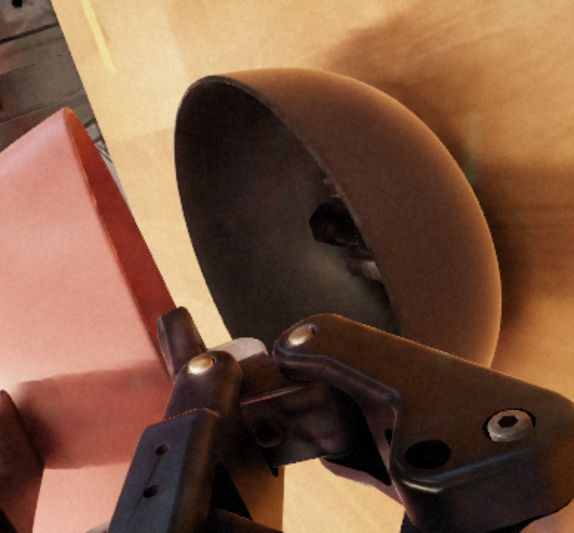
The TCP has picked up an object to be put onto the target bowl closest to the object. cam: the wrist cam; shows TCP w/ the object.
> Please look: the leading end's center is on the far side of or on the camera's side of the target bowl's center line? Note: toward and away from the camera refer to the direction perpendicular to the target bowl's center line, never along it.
camera's side

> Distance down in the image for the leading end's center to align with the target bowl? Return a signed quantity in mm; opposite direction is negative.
0.1

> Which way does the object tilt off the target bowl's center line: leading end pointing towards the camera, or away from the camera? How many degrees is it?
towards, 16 degrees
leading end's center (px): (176, 333)
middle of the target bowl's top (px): (272, 288)
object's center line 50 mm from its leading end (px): (46, 393)
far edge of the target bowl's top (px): (218, 314)
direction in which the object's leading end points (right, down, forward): [0.91, -0.41, 0.03]

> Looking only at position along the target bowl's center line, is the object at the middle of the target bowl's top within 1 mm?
no
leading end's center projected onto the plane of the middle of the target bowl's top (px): (290, 280)
